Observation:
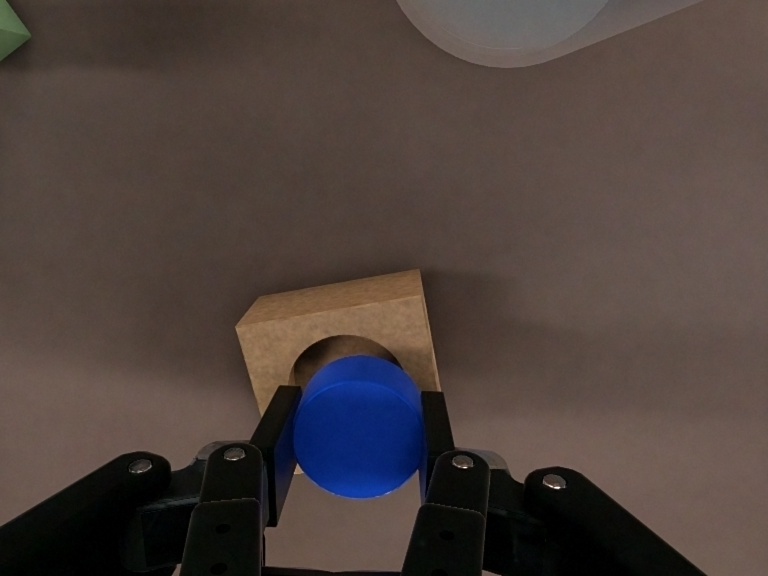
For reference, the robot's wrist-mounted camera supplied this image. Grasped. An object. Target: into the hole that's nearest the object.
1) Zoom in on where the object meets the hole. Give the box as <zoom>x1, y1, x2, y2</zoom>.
<zoom>230, 260, 520, 550</zoom>
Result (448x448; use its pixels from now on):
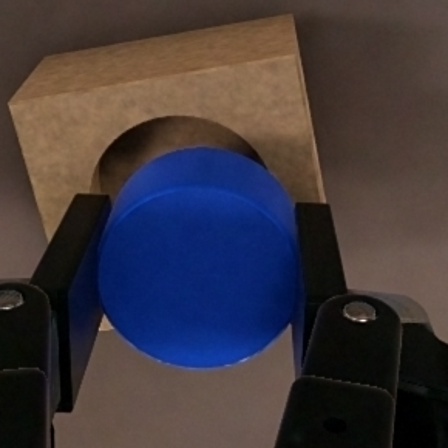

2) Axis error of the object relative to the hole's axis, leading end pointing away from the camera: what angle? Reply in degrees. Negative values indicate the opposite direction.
2.2

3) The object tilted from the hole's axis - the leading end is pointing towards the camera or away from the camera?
away

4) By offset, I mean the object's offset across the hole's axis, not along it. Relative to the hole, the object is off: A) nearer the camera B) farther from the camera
B

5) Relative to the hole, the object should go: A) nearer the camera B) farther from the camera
A
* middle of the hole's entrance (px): (181, 201)
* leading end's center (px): (203, 236)
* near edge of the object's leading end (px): (219, 148)
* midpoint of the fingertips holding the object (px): (203, 243)
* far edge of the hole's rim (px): (169, 281)
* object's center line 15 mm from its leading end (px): (198, 275)
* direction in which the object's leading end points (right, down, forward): [0.03, -0.26, 0.97]
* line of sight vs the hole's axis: 28.6°
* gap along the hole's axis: 8.6 mm
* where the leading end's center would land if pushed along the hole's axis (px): (206, 214)
